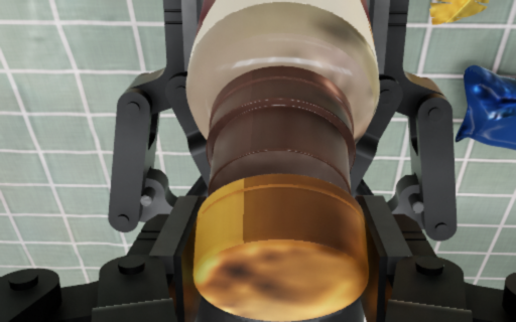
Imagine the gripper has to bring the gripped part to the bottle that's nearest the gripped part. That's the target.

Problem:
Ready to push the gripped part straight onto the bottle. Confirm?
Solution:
No. Tilt the gripped part's tail end 5° closer to the camera, pivoting on its leading end. Shift the gripped part 3.2 mm closer to the camera. Then slide it straight on.
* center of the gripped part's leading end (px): (280, 224)
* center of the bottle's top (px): (278, 200)
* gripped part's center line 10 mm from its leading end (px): (280, 261)
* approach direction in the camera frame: [0.04, -0.71, 0.70]
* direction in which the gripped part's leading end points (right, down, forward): [0.02, -0.77, 0.63]
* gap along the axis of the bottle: 4.8 mm
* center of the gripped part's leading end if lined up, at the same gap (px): (278, 215)
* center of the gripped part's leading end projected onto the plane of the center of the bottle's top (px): (280, 208)
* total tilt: 5°
